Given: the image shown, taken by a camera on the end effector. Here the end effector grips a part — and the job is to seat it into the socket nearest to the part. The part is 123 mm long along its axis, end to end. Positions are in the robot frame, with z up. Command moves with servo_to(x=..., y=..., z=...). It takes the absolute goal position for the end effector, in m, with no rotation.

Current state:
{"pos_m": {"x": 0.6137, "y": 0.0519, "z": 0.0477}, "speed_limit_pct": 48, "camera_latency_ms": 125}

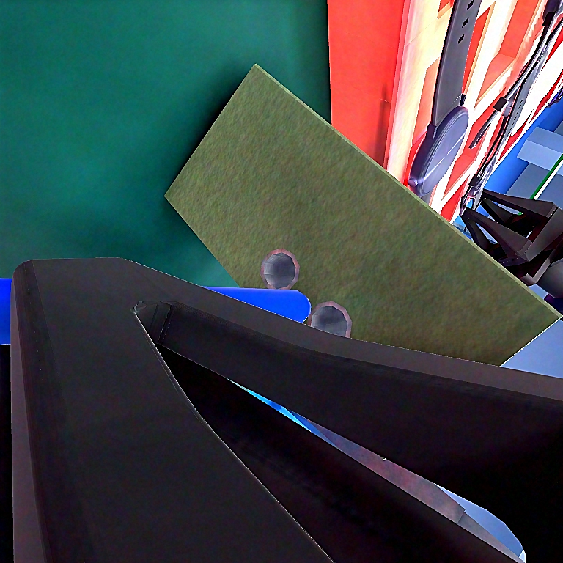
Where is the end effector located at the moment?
{"x": 0.6137, "y": 0.0519, "z": 0.0477}
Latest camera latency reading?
125 ms
